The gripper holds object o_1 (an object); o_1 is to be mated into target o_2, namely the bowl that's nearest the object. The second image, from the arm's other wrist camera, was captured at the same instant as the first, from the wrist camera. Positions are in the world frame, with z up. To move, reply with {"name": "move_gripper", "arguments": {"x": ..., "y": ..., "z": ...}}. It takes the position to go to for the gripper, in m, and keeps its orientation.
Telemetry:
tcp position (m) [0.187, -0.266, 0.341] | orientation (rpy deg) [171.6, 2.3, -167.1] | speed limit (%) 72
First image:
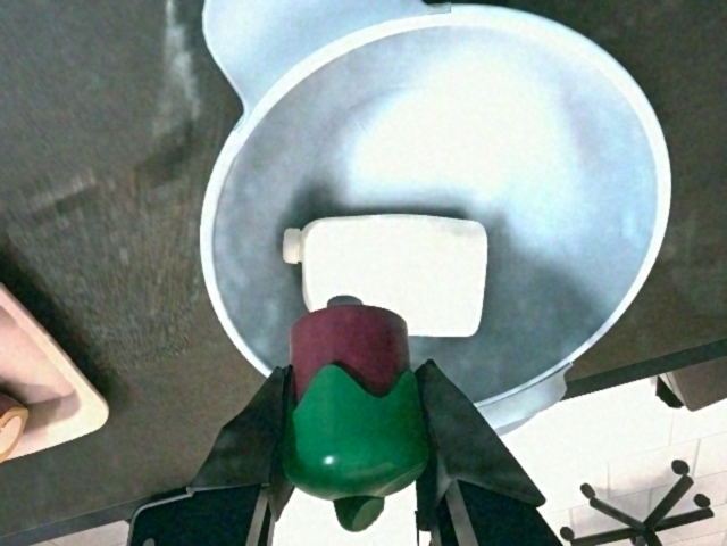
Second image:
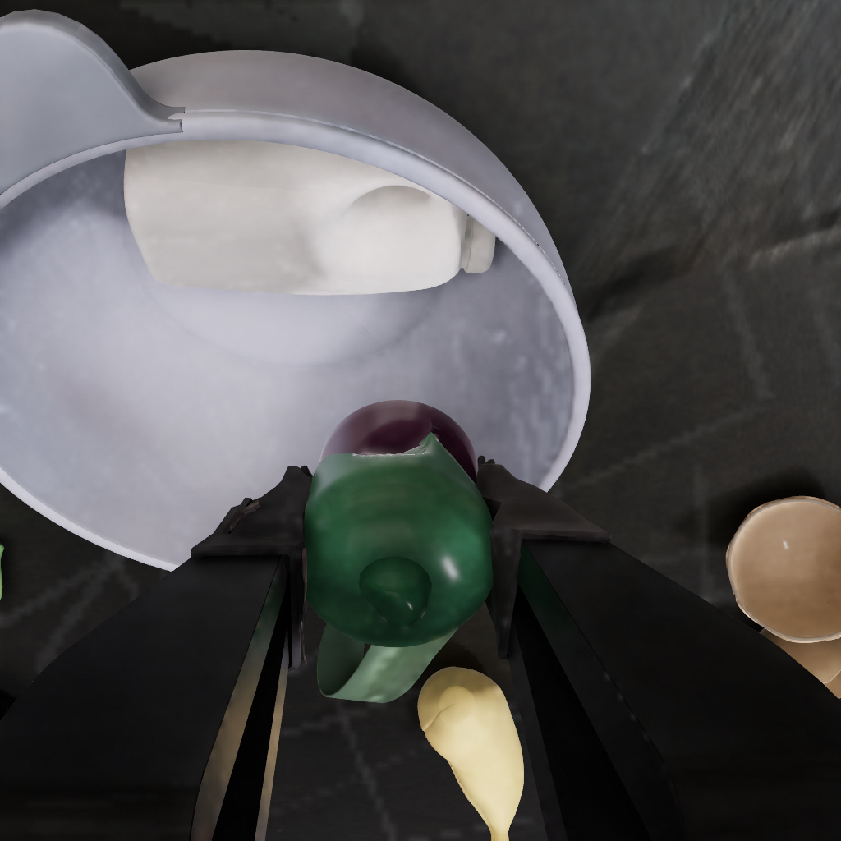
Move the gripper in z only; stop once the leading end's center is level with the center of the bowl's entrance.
{"name": "move_gripper", "arguments": {"x": 0.187, "y": -0.266, "z": 0.324}}
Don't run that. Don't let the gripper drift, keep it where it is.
{"name": "move_gripper", "arguments": {"x": 0.187, "y": -0.266, "z": 0.341}}
